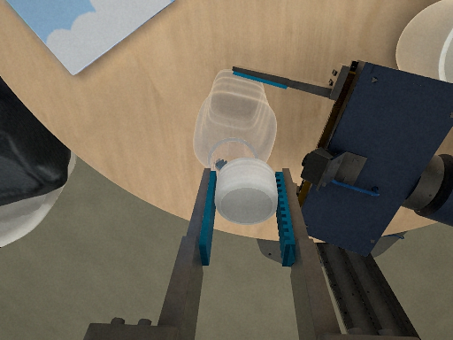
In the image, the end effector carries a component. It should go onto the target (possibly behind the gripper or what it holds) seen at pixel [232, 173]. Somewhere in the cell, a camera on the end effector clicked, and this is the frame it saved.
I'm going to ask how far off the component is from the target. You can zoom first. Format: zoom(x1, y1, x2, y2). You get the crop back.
zoom(160, 100, 300, 240)
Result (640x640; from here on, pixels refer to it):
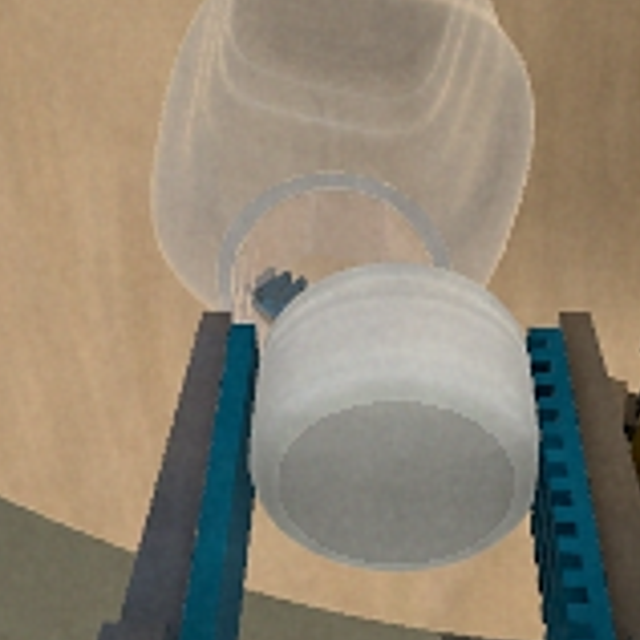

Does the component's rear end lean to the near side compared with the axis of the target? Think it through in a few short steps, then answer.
If it were straight, the component would be seen about 30° from end-on
It's seen about 41° from end-on
Its rear end leans 41 - 30 = 11° to the far side, so its leading end points to the near side
Answer: No
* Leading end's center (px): (394, 357)
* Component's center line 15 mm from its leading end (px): (395, 443)
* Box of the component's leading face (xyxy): [266, 255, 523, 447]
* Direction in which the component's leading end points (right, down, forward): [0.05, -0.63, 0.77]
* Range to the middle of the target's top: 15.8 cm
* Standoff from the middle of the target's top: 7.0 mm
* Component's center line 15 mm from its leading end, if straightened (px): (397, 423)
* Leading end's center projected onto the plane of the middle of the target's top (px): (392, 330)
